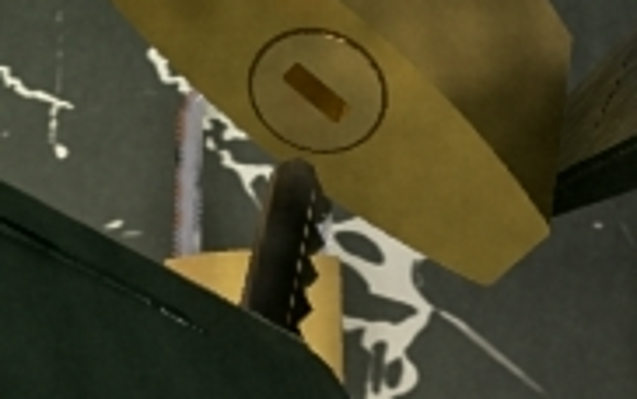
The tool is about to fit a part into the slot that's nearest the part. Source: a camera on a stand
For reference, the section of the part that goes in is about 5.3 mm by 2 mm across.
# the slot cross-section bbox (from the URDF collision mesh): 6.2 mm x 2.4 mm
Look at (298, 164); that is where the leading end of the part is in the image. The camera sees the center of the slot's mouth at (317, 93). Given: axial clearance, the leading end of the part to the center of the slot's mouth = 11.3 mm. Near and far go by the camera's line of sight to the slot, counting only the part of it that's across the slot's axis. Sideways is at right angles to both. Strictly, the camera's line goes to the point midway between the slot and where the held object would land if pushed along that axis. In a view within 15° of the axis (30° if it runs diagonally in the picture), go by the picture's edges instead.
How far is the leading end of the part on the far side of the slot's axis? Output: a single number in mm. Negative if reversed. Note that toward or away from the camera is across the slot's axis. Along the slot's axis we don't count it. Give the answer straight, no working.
0.2

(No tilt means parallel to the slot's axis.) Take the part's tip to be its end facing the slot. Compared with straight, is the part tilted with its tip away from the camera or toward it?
It's tilted with its tip toward the camera.

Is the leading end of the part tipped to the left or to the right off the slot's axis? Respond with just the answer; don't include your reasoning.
Left

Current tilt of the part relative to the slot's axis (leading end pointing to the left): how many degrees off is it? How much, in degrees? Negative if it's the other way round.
5

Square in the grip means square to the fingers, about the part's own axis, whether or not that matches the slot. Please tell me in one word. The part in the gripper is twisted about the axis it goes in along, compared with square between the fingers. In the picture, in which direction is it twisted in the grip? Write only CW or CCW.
CCW

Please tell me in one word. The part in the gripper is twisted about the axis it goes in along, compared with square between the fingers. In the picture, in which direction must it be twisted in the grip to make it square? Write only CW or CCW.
CW

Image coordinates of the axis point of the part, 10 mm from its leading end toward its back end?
(280, 254)

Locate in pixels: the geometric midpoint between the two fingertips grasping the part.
(237, 354)

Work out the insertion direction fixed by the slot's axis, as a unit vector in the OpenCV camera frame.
[0.03, -0.58, 0.82]

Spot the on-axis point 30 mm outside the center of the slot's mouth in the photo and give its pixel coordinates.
(245, 293)

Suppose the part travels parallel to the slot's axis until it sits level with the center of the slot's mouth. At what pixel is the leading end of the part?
(322, 97)

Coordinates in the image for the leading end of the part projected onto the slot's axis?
(293, 160)

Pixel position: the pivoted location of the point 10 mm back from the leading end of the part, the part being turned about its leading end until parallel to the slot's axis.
(274, 232)
